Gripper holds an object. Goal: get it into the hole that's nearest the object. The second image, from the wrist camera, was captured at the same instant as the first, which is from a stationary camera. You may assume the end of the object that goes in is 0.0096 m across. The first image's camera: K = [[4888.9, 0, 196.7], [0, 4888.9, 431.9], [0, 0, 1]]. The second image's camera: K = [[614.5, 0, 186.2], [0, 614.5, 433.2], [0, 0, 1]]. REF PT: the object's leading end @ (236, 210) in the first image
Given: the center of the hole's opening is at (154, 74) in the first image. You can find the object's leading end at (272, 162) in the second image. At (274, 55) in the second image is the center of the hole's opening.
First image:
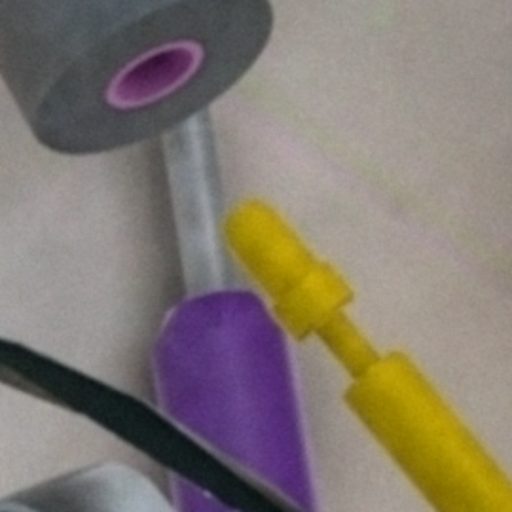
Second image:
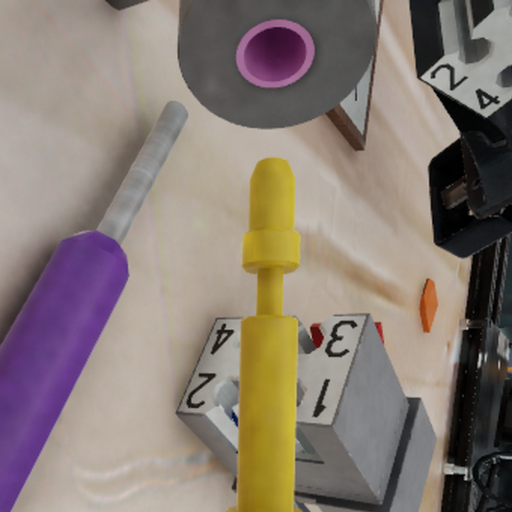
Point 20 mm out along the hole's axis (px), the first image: (227, 204)
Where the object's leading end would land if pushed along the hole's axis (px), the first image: (161, 76)
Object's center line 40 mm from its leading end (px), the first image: (445, 462)
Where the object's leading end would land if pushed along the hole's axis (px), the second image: (272, 64)
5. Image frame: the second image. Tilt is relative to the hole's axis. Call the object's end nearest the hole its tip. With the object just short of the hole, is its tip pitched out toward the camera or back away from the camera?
Out toward the camera
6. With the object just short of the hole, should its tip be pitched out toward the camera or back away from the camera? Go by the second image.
Back away from the camera
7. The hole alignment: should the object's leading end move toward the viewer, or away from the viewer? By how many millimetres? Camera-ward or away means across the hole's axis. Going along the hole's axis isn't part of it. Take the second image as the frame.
Toward, 1.7 mm
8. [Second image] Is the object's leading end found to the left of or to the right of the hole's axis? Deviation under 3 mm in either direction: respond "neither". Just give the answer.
neither
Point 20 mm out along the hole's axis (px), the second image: (275, 151)
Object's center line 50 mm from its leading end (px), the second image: (266, 464)
